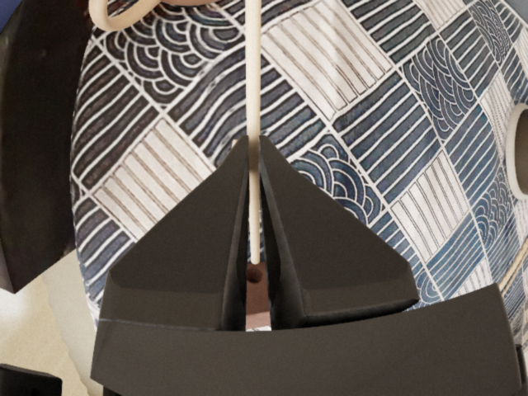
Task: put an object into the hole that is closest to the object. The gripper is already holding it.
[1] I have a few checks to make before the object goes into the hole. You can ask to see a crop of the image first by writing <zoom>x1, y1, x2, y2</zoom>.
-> <zoom>210, 200, 310, 300</zoom>
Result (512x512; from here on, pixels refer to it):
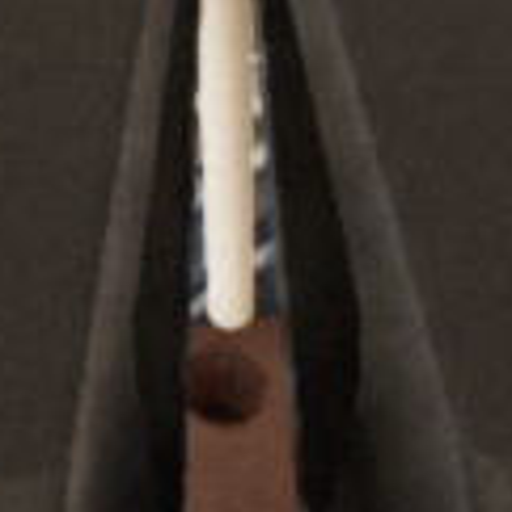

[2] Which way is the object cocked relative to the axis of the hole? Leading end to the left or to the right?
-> right

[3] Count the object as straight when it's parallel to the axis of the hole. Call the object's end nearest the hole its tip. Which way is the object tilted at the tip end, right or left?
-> Right

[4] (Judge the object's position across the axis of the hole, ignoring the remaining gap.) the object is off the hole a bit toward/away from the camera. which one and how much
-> away, 7.0 mm

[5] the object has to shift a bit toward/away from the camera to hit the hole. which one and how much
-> toward, 7.0 mm

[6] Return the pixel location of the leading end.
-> (230,313)

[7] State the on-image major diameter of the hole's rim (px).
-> 94

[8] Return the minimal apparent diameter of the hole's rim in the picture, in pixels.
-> 76

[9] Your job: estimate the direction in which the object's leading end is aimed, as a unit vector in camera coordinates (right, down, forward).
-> [-0.01, 0.78, 0.62]

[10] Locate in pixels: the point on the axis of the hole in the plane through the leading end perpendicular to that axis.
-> (228,363)

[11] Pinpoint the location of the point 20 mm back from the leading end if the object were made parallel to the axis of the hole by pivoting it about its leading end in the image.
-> (258,203)

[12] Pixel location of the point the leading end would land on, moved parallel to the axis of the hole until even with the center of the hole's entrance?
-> (225,336)
